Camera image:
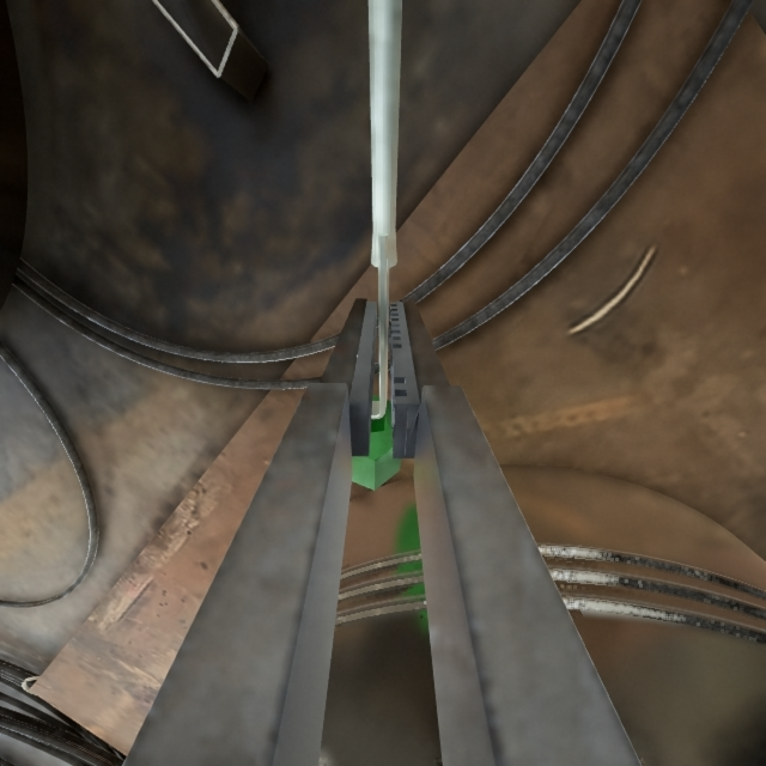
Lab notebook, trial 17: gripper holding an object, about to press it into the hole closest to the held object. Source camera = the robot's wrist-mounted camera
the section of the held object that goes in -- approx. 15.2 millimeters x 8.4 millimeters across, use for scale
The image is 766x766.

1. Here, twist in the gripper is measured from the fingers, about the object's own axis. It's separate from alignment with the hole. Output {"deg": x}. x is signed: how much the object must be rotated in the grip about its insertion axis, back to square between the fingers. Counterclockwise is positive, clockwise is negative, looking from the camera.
{"deg": 5}
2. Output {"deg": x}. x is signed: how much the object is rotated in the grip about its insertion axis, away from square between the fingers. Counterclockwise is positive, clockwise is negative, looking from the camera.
{"deg": -5}
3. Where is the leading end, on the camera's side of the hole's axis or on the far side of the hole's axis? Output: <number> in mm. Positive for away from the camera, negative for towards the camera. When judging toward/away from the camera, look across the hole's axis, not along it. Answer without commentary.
-3
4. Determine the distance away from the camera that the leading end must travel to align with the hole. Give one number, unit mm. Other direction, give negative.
+3
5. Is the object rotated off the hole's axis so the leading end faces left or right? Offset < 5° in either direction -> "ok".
ok
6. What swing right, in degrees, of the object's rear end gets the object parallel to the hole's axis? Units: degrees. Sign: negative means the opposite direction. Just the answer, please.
+1
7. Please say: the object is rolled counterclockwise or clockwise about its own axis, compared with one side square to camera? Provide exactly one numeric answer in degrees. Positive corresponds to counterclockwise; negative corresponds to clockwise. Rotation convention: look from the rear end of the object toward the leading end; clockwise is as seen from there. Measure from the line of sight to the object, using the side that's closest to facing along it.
-10
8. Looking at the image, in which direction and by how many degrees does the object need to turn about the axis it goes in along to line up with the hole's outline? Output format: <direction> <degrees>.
counterclockwise 15
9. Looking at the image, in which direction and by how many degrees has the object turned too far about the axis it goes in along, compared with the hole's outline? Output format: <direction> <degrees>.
clockwise 15
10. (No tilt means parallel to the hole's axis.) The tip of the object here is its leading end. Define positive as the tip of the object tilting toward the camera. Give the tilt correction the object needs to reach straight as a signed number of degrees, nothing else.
-8
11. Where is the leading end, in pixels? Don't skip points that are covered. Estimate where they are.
[367, 411]
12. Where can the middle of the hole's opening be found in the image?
[369, 423]
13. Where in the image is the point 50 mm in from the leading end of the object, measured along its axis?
[362, 305]
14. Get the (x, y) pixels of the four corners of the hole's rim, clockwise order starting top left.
[351, 417], [385, 413], [388, 430], [353, 434]
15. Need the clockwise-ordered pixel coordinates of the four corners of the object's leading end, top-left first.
[355, 402], [383, 404], [381, 420], [351, 418]
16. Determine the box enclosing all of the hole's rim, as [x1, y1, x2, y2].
[351, 413, 388, 434]
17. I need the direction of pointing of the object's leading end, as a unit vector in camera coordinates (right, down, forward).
[0.00, 0.68, 0.73]
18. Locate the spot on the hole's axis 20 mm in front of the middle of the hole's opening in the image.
[369, 401]
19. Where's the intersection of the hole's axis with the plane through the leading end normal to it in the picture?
[369, 404]
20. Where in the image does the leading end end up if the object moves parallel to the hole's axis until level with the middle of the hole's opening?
[368, 429]
